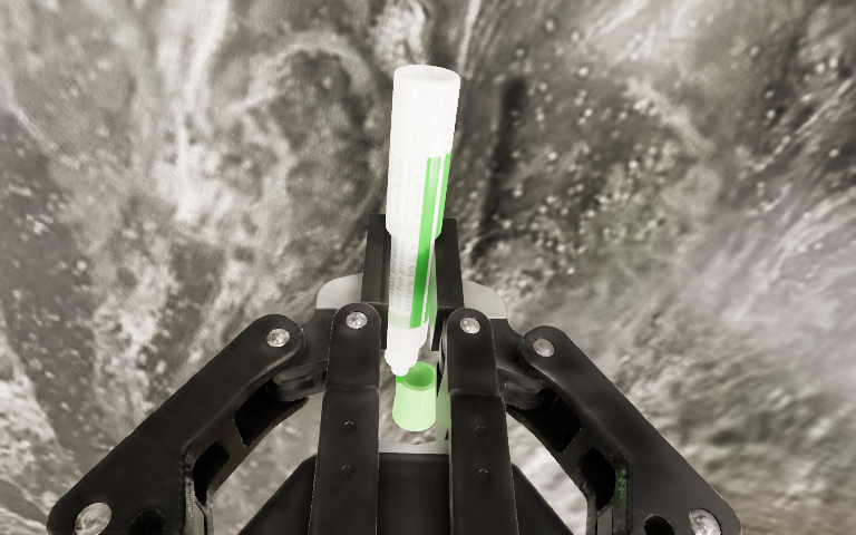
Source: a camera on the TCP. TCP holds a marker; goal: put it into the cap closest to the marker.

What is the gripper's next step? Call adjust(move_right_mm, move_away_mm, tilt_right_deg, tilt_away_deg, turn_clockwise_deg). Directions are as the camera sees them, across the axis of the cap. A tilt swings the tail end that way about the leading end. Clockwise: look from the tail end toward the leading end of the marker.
adjust(7.4, 5.2, -1, 5, 0)

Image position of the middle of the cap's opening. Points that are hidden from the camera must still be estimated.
(418, 375)

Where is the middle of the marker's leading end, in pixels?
(399, 380)

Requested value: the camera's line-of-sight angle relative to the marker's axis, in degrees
41°

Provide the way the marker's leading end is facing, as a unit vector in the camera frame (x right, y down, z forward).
[-0.10, 0.80, 0.59]

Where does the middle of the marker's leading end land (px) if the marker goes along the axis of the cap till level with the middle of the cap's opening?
(399, 383)

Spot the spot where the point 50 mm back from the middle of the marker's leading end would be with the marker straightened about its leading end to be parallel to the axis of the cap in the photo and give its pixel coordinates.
(407, 271)
